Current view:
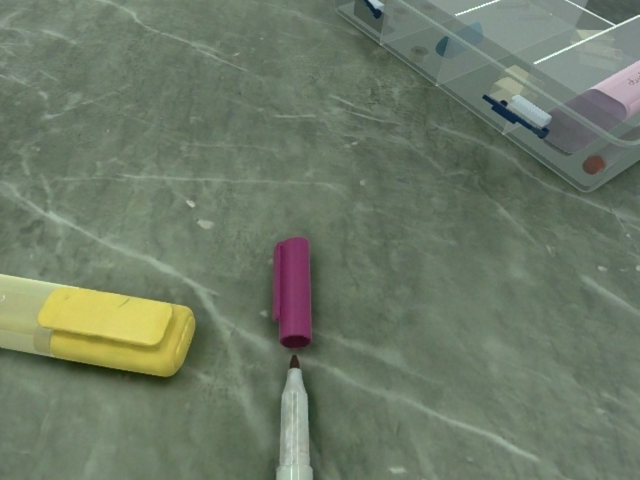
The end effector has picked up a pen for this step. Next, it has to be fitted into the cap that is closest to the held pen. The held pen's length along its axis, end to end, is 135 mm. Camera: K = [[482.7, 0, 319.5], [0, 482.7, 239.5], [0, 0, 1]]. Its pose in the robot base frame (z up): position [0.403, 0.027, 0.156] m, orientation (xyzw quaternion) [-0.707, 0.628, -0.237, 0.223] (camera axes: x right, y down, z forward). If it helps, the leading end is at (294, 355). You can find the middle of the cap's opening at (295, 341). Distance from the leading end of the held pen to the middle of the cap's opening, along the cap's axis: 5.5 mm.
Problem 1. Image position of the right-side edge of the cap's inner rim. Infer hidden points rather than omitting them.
(309, 341)
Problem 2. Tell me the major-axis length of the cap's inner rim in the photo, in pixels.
28 px
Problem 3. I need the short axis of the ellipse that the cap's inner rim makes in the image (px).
12 px
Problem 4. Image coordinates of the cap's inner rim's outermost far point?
(295, 347)
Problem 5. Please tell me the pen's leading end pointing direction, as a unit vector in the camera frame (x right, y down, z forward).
[-0.03, -0.76, 0.65]
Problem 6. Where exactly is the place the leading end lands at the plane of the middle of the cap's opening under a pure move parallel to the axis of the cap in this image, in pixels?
(294, 339)
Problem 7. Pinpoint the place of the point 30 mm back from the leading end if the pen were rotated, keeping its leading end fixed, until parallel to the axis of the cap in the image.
(296, 452)
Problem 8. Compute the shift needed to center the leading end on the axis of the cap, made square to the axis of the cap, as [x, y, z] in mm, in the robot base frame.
[0.1, -0.4, -1.5]
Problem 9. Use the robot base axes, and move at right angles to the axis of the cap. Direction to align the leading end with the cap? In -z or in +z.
-z
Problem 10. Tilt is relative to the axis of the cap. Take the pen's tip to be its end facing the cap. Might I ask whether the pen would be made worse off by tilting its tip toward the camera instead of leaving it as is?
No
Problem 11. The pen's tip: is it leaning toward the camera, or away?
away
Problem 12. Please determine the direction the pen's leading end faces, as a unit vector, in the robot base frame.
[0.99, 0.13, -0.06]
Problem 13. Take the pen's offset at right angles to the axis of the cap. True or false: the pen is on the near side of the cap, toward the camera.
True
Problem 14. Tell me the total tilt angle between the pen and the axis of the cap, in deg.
3°
